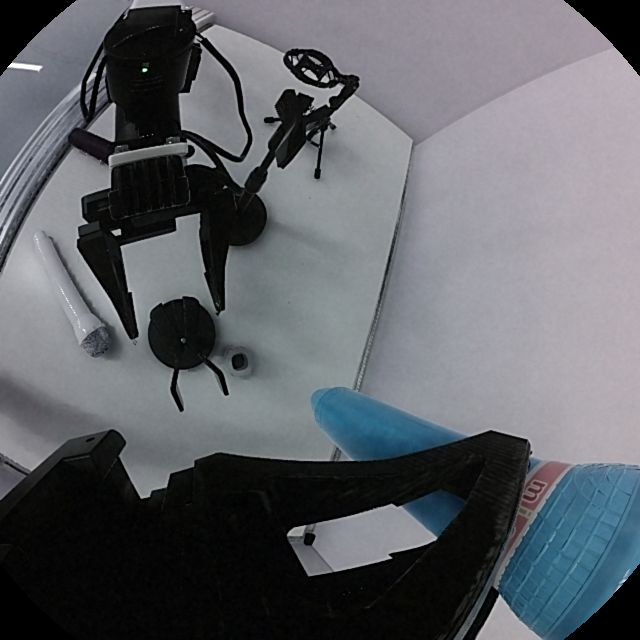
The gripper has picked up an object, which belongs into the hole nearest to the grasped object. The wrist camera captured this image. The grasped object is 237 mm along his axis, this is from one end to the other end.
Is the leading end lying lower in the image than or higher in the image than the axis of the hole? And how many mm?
lower, 7.5 mm

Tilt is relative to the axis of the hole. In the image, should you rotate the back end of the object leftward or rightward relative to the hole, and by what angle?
Rightward, 9.9°

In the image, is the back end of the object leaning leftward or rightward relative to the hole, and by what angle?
Leftward, 9.9°

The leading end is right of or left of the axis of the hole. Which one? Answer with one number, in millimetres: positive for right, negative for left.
10.4

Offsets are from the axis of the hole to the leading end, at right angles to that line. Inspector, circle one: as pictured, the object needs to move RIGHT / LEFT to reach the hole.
Left

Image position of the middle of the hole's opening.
(239, 362)

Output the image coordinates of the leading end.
(320, 398)

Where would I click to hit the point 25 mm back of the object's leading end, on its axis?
(332, 406)

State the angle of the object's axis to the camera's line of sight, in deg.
23.0°

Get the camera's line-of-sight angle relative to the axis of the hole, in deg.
12.9°

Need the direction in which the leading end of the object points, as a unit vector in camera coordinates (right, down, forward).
[-0.32, 0.04, 0.95]

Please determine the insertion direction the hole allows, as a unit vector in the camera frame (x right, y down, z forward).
[-0.48, 0.05, 0.88]

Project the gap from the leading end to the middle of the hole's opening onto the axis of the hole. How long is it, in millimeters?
Can't tell exactly from nearly end-on: about 201 to 245 mm. A side view would settle it.

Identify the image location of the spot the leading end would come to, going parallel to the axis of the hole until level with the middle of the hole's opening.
(246, 366)
